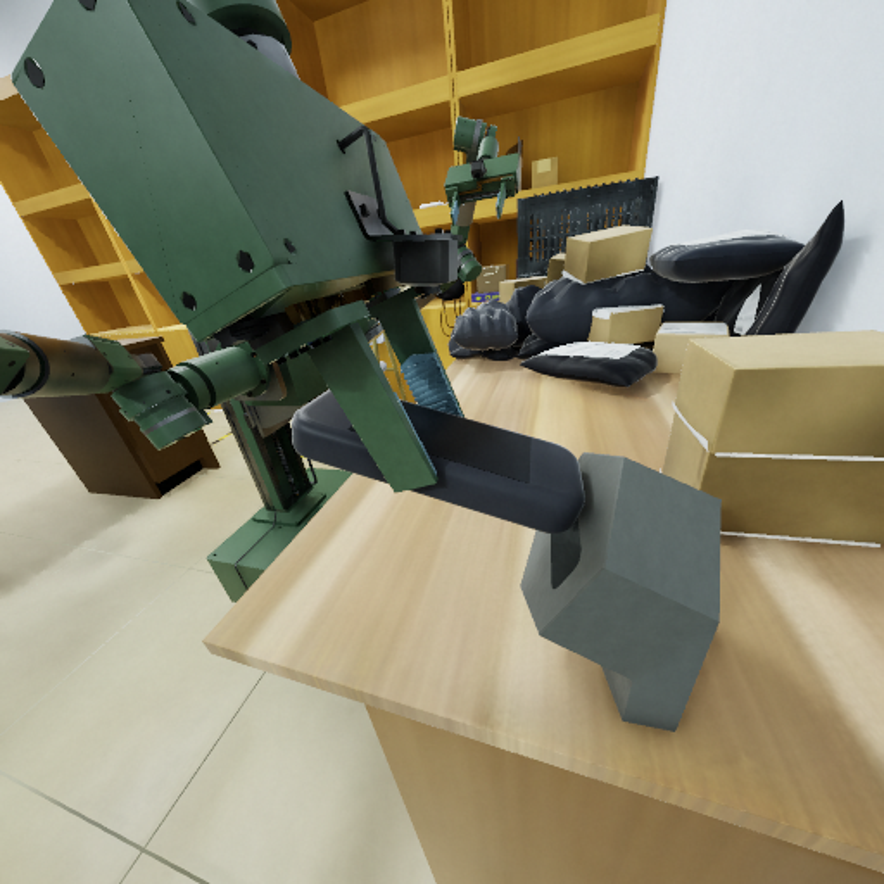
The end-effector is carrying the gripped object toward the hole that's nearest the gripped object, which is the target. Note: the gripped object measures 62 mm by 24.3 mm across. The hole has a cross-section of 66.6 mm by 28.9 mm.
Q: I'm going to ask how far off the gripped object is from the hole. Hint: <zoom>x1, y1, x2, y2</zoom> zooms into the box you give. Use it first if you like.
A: <zoom>130, 190, 650, 710</zoom>
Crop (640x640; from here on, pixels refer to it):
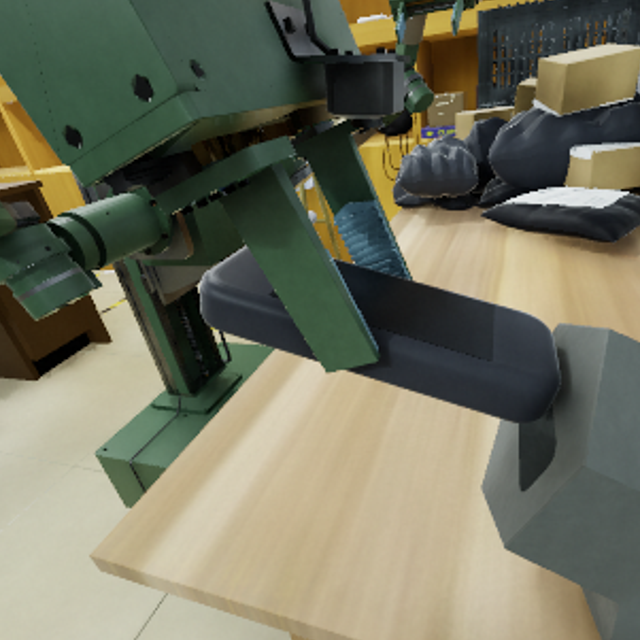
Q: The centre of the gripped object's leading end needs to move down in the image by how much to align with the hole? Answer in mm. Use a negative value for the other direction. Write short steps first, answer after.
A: Leading end at (550, 371), hole at (534, 420)
Gap along the axis ≈ 3.7 mm
Pushed straight in, it lands at (558, 375)
Its miss has a component of 51.1 px up in the image
Scale that way ≈ 2.21 px/mm
Offset = 51.1 / 2.21 = 23.1 mm
Final answer: +23.1
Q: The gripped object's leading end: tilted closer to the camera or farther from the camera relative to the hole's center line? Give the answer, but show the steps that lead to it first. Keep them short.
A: If it were straight, the gripped object would be seen about 70° from end-on
It's seen about 74° from end-on
Its tail end leans 74 - 70 = 4° farther from the camera, so its leading end points closer to the camera
Final answer: closer
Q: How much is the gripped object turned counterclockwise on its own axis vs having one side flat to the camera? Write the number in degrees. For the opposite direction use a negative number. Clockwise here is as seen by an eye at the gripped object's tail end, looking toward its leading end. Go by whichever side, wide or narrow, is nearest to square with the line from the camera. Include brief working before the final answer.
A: Across its leading end, its midline runs from (542, 387) to (559, 354)
Square to the camera, that would run from (544, 392) to (556, 350)
So it's rolled about 33° clockwise
Final answer: -33
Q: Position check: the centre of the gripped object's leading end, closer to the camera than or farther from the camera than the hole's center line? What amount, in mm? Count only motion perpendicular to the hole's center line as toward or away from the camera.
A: Unclear from this view: probably between 13.0 mm closer and 2.0 mm closer. A closer look or another angle would help.
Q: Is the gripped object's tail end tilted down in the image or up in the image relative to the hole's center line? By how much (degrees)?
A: 8° down
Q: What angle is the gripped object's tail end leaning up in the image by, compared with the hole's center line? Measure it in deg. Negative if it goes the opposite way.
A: -8
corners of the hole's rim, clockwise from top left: (546, 356), (558, 456), (519, 498), (518, 395)
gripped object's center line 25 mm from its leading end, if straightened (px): (499, 348)
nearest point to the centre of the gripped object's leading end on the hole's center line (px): (526, 416)
